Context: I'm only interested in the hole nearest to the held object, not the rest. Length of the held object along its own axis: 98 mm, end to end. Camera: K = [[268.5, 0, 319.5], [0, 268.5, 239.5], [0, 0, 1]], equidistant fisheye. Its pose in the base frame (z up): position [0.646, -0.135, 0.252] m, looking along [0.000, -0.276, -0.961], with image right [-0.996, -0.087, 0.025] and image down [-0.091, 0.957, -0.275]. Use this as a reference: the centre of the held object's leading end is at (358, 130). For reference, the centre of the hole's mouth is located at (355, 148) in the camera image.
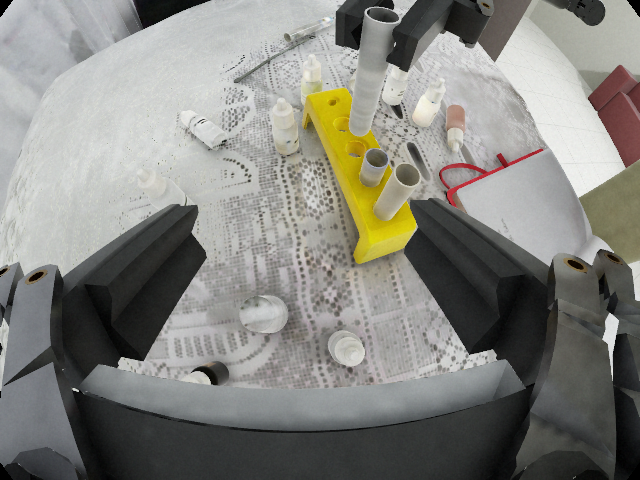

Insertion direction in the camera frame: [-0.02, 0.27, 0.96]
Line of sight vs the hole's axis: 36.5°
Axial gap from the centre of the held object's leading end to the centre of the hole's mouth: 19.7 mm
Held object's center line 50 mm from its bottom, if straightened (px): (370, 79)
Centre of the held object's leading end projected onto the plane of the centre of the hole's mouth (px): (354, 145)
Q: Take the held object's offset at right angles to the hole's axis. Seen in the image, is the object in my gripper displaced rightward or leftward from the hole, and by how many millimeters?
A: Leftward, 1.4 mm
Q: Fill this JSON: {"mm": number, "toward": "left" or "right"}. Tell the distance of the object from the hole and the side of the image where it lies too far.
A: {"mm": 1.4, "toward": "left"}
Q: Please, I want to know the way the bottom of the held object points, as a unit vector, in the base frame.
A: [-0.02, -0.06, -1.00]
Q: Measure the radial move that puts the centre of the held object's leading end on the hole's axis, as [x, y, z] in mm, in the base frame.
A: [-0.8, 3.2, 0.0]
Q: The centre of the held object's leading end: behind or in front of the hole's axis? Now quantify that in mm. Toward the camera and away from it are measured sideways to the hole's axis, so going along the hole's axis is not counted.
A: Behind, 3.0 mm
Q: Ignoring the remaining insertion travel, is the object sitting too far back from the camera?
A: Yes.
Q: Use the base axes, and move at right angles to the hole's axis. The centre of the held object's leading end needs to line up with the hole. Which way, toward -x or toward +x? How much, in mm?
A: -x, 0.8 mm
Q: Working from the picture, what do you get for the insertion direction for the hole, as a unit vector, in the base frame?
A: [0.00, 0.00, -1.00]
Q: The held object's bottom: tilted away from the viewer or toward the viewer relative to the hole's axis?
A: Away
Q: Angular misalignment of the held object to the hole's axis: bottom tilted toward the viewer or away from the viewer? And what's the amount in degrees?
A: Away, 3.8°
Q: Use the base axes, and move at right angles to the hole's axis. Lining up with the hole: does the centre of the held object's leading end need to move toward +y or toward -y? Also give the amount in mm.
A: +y, 3.2 mm
